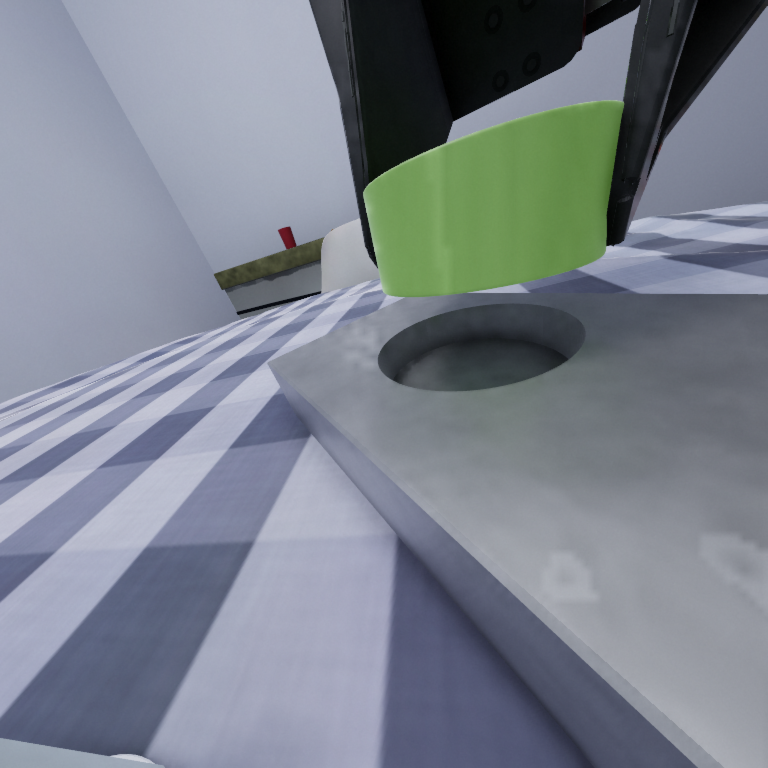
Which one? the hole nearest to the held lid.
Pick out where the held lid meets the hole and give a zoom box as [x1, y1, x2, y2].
[270, 110, 670, 510]
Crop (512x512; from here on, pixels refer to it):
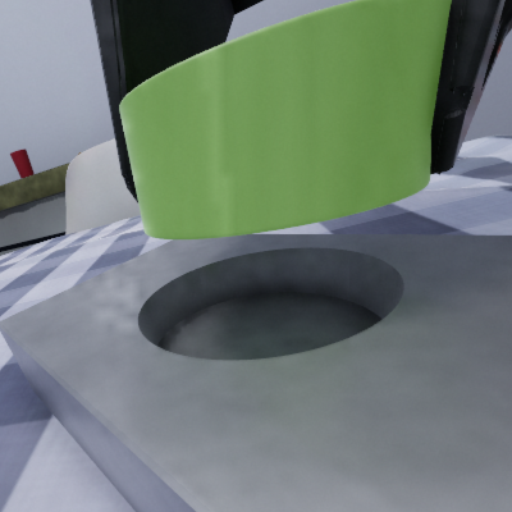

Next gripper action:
Tilt the held lid's top 3° left and 3° toward the camera, pivoting on its lower end. Shift the held lid 4.3 mm left and 1.8 mm toward the camera. Then push it straight in.

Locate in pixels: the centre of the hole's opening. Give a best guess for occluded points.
(253,291)

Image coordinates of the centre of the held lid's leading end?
(266,205)

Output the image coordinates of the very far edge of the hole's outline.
(251,253)

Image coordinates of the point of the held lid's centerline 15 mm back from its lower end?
(263,115)

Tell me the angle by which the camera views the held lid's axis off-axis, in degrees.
82

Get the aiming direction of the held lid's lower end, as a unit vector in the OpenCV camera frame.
[0.21, 0.86, 0.46]

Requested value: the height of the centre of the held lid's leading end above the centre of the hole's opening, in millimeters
16.9

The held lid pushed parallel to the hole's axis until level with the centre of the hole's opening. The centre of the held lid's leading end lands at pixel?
(273,284)

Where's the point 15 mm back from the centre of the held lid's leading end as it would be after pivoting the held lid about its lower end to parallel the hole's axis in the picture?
(259,116)

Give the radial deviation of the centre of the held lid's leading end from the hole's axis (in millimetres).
4.7
